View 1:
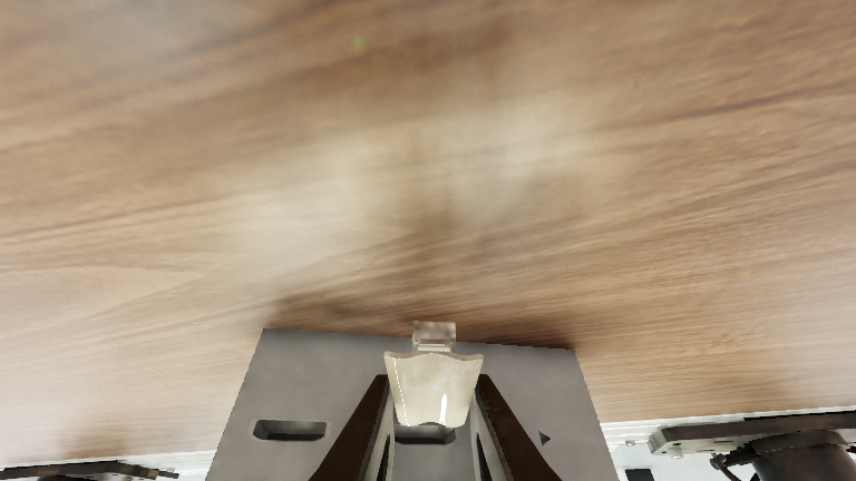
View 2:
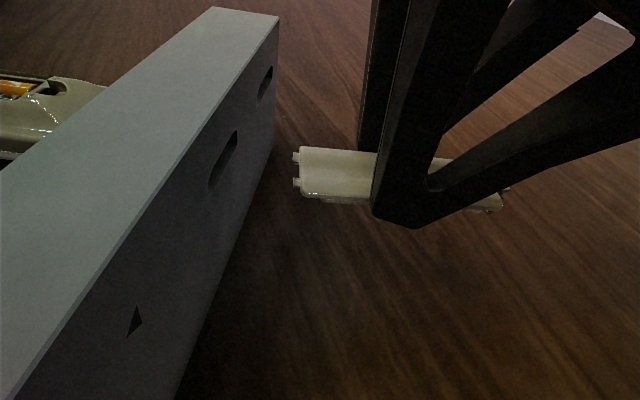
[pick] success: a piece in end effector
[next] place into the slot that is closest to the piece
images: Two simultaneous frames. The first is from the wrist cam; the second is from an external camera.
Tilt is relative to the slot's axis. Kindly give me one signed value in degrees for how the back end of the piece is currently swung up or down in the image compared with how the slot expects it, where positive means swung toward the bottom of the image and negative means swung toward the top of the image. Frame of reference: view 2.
-4°
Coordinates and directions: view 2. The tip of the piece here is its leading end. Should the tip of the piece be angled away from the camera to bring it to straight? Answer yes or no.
yes
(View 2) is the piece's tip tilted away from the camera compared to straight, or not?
no
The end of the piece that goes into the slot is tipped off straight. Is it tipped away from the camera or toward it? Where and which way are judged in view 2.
toward
